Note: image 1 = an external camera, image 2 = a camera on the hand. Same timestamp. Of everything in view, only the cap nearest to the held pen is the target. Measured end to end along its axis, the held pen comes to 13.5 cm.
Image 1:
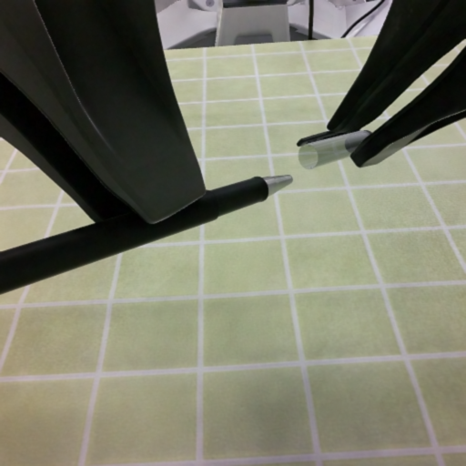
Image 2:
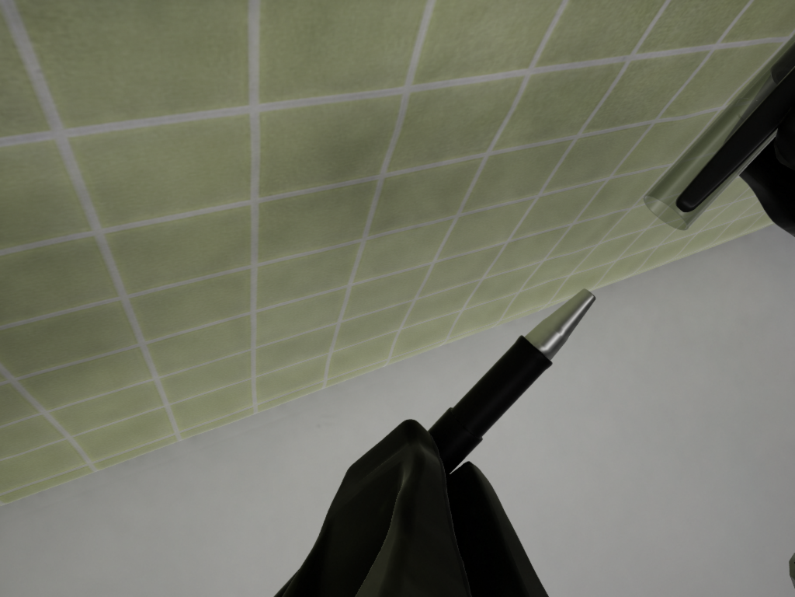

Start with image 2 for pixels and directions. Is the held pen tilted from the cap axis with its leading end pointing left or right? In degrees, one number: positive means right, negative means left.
0
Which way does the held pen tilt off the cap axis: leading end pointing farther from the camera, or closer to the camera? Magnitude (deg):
0°
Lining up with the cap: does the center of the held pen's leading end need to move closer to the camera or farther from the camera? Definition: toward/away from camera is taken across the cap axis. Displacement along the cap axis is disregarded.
closer
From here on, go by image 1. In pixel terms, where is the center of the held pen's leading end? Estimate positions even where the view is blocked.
[289, 179]
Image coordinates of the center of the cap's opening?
[308, 156]
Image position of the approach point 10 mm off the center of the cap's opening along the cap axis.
[291, 161]
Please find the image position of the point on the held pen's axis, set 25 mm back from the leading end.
[238, 195]
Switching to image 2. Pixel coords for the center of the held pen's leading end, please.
[590, 293]
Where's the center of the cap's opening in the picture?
[664, 213]
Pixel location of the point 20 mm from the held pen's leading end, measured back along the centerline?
[521, 365]
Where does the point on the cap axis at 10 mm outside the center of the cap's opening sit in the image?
[626, 254]
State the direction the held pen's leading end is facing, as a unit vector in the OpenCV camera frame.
[0.67, -0.74, -0.11]
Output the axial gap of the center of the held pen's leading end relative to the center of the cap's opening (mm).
18.8
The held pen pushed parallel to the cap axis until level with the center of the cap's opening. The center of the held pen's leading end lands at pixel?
[657, 221]
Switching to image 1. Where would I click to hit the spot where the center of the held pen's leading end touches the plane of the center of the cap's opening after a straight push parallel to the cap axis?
[321, 168]
